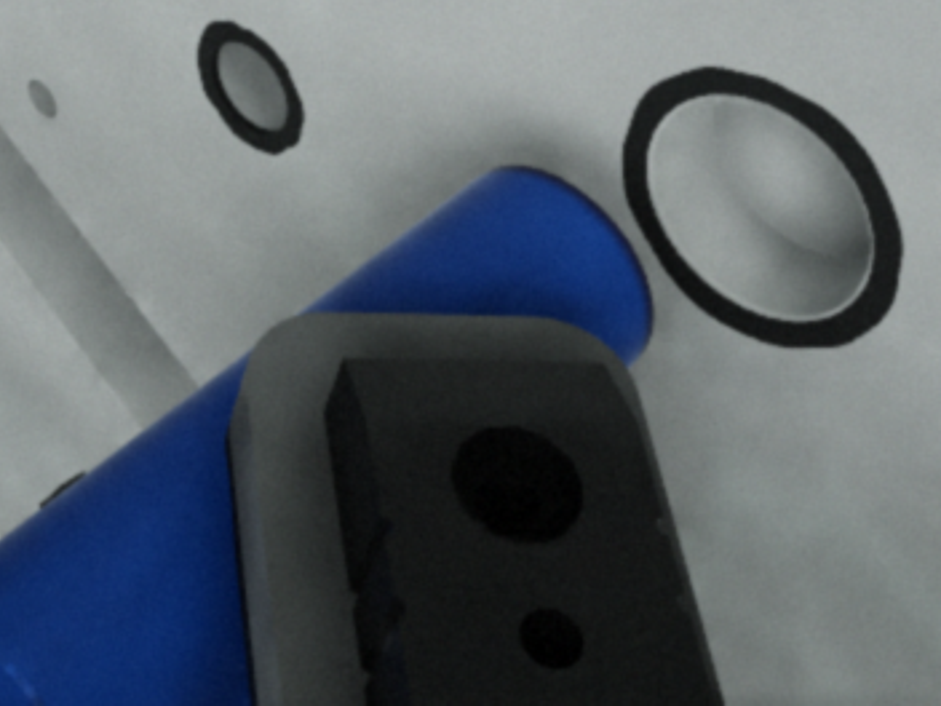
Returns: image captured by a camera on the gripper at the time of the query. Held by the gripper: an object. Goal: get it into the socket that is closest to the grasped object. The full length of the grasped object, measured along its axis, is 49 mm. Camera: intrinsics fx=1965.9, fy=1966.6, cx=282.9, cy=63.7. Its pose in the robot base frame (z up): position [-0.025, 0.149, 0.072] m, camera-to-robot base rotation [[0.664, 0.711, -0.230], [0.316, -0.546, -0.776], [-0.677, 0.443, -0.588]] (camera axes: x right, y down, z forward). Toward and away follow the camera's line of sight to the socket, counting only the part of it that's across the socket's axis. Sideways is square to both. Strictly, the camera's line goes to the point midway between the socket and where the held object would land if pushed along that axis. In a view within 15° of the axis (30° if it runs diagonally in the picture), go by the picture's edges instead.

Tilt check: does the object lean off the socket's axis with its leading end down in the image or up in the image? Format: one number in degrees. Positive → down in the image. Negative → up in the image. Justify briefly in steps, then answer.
Leading end at (557, 267)
30 mm back along its center line: (246, 526)
If it were straight, that would be at (248, 528)
The difference has a component of 2.4 px up in the image
At about 17.54 px/mm, that's 2.4 / 17.54 = 0.1 mm
Its back end leans asin(0.1 / 30) = 0° that way
So: 0
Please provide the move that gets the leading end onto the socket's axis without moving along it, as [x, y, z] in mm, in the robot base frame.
[6.1, 5.1, 0.0]
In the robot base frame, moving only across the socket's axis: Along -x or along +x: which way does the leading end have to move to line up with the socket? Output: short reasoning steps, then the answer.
Move down in the image ≈ 5.8 mm, along [1.00, -0.05, 0.00]
Move farther from the camera ≈ -5.4 mm, along [-0.05, -1.00, 0.00]
x: 5.8 × 1.0 + -5.4 × -0.05 = 6.1 mm
So: +x
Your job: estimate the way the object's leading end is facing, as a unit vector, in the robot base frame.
[0.00, 0.00, -1.00]
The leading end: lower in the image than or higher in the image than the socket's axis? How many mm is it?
higher, 5.8 mm
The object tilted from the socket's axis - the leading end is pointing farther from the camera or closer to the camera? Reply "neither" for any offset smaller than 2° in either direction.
neither
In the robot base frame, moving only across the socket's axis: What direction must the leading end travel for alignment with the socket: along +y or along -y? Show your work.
Move down in the image ≈ 5.8 mm, along [1.00, -0.05, 0.00]
Move farther from the camera ≈ -5.4 mm, along [-0.05, -1.00, 0.00]
y: 5.8 × -0.05 + -5.4 × -1.0 = 5.1 mm
So: +y
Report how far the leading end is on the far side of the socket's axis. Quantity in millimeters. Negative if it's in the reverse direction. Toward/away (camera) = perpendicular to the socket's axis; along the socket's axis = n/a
5.4
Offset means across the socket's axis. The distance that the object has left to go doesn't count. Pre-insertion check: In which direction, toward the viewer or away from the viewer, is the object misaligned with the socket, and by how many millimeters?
Away from the viewer, 5.4 mm
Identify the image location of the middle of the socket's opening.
(755, 210)
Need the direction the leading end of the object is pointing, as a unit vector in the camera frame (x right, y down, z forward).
[0.68, -0.44, 0.59]
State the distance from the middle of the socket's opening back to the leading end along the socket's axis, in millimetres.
11.7 mm
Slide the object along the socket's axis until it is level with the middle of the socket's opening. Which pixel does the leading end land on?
(656, 183)
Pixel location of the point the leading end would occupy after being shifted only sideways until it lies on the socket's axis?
(657, 299)
